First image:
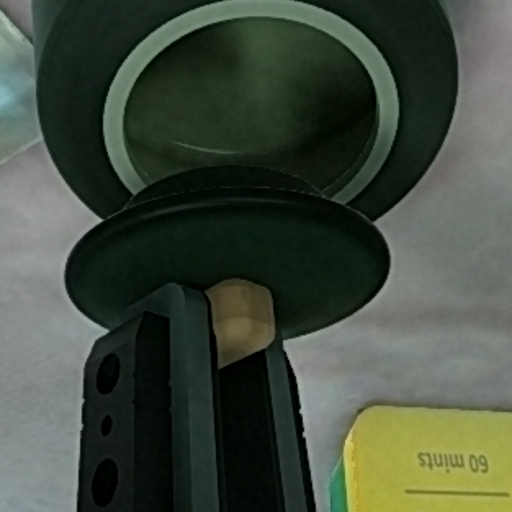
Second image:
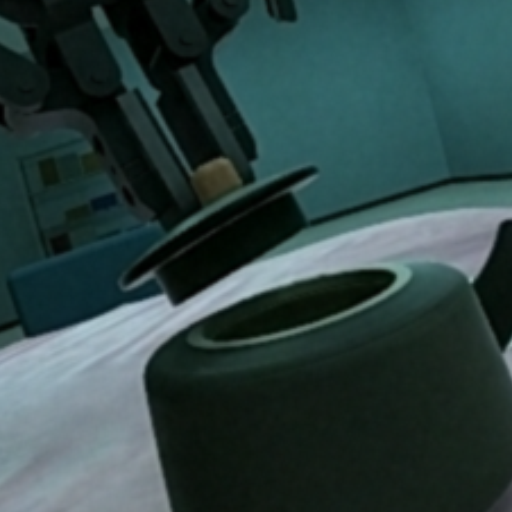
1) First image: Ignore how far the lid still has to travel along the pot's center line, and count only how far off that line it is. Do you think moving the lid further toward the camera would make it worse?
No
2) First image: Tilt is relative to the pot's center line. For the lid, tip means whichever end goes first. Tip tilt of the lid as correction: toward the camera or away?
As correction, the tip should be tilted 15° away from the camera.
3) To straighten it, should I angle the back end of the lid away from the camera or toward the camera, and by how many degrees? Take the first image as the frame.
Toward the camera, 15 degrees
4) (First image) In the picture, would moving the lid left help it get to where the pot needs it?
No
